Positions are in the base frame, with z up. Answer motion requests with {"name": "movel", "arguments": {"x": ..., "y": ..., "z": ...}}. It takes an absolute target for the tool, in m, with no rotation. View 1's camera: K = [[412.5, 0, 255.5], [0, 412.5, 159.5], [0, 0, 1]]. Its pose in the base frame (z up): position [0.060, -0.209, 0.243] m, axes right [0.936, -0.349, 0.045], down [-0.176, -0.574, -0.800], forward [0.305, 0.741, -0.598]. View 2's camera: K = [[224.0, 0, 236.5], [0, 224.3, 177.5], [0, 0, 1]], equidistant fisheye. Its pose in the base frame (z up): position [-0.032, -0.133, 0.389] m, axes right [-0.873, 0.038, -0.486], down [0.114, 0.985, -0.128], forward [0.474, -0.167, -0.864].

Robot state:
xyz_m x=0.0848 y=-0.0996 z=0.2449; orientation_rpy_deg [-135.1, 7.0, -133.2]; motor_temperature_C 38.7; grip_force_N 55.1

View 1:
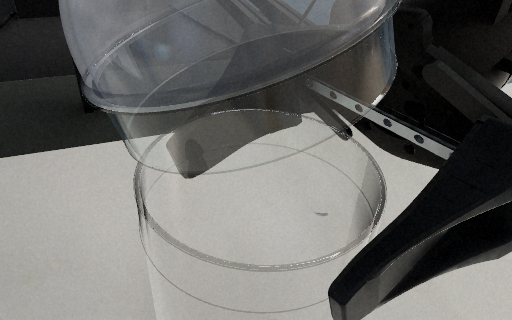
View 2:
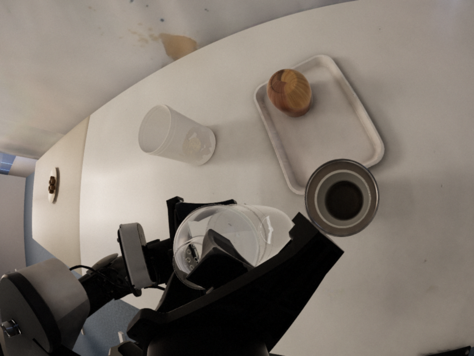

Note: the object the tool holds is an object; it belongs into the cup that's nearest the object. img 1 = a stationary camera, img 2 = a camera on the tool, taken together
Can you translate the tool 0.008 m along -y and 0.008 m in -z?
{"name": "movel", "arguments": {"x": 0.0848, "y": -0.1076, "z": 0.2369}}

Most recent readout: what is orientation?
[-135.1, 7.0, -133.2]
